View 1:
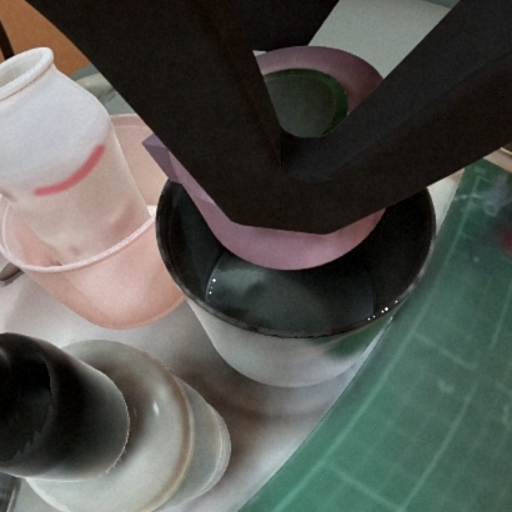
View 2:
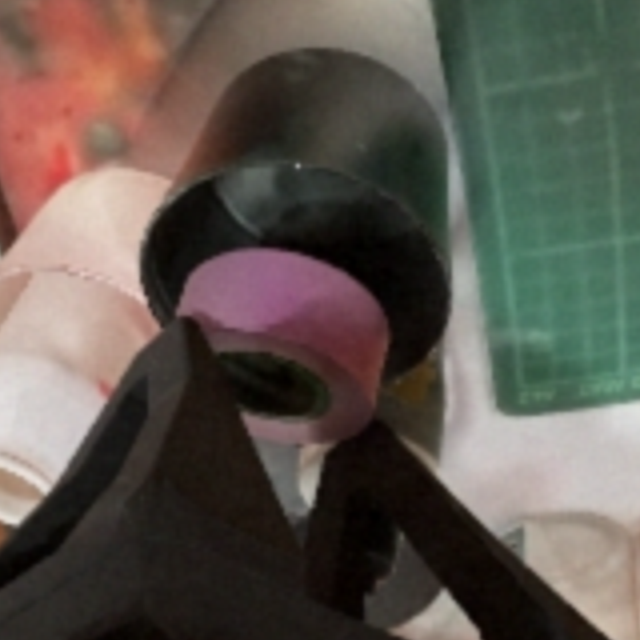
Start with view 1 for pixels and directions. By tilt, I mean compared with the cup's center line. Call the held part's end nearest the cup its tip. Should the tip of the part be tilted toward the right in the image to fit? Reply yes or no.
no
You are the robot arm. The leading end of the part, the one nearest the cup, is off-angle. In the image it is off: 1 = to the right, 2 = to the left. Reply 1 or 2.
1
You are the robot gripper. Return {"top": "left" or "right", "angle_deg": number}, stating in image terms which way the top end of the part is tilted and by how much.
{"top": "left", "angle_deg": 11.9}
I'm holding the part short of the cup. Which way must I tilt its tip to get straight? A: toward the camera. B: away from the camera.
A
